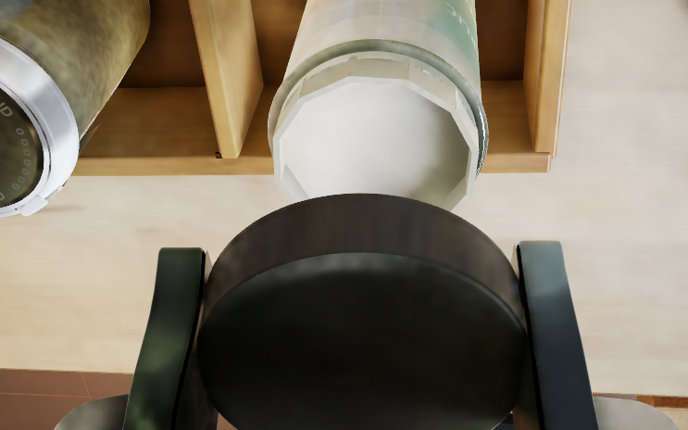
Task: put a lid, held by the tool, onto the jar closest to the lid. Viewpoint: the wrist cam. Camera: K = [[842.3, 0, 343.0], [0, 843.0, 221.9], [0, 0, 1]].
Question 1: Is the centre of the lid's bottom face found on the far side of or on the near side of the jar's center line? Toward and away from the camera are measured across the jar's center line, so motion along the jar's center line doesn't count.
Near side
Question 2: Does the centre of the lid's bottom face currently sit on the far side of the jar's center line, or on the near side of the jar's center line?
Near side
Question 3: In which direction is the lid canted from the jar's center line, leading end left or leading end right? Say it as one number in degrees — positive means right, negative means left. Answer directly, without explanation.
-4
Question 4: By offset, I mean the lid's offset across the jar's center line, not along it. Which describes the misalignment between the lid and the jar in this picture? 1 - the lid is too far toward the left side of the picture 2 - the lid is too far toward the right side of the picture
2
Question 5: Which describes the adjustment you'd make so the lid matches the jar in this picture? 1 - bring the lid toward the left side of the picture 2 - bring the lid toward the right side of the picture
1
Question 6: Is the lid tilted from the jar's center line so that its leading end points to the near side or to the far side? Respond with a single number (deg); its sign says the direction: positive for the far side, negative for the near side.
-1
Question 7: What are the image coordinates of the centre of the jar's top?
(373, 167)
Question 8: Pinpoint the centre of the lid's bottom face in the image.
(362, 314)
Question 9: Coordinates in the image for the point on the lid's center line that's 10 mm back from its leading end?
(361, 363)
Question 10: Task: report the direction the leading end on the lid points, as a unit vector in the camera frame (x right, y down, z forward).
[0.03, -0.66, 0.75]
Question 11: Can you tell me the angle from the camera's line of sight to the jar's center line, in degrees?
36
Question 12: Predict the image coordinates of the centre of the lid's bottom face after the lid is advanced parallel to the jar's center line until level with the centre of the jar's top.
(380, 138)
